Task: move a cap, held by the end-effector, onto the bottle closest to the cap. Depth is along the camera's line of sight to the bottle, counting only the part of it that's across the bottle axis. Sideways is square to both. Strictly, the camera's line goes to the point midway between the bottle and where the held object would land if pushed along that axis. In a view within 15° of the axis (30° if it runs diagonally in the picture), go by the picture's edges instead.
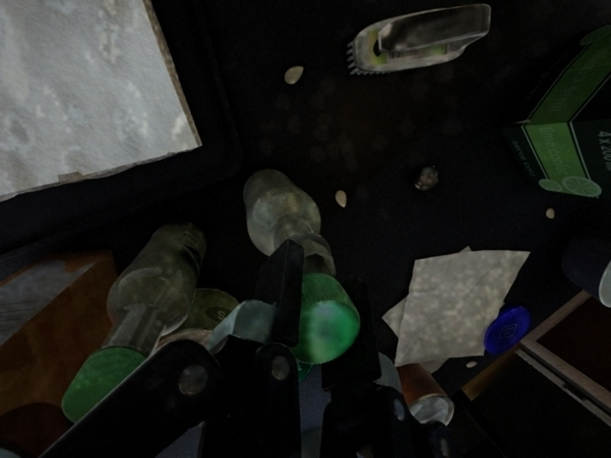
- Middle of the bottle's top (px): [312, 273]
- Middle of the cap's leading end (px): [310, 303]
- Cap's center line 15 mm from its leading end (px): [322, 332]
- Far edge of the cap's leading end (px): [322, 327]
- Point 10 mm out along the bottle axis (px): [319, 286]
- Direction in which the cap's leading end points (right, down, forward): [-0.24, -0.35, 0.91]
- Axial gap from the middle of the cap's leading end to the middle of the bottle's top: 13.6 mm
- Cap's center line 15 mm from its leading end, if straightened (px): [322, 331]
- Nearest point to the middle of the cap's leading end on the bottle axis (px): [322, 291]
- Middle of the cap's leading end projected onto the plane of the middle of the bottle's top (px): [302, 284]
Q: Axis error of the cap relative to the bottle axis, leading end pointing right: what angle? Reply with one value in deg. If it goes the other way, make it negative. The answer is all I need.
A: 1
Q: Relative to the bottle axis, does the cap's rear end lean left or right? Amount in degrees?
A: Left, 1 degree
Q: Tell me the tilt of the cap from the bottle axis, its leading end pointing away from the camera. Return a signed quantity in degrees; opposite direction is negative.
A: -1
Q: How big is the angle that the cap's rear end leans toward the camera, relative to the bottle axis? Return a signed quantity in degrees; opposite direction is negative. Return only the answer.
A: -1
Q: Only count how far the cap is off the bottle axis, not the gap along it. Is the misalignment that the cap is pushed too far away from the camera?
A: Yes
